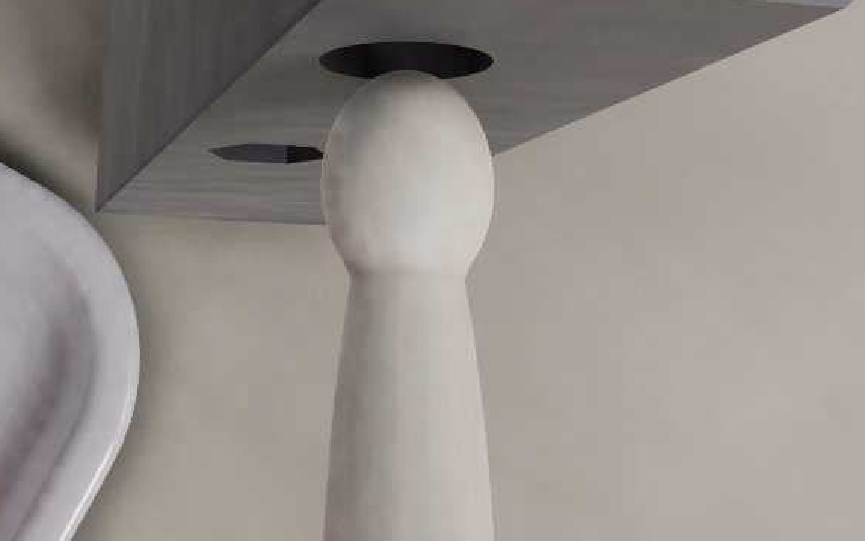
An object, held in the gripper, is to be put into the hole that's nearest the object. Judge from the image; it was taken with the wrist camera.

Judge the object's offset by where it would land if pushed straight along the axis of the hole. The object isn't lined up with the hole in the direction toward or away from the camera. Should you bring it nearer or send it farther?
Farther
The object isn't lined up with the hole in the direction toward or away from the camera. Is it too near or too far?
Too near
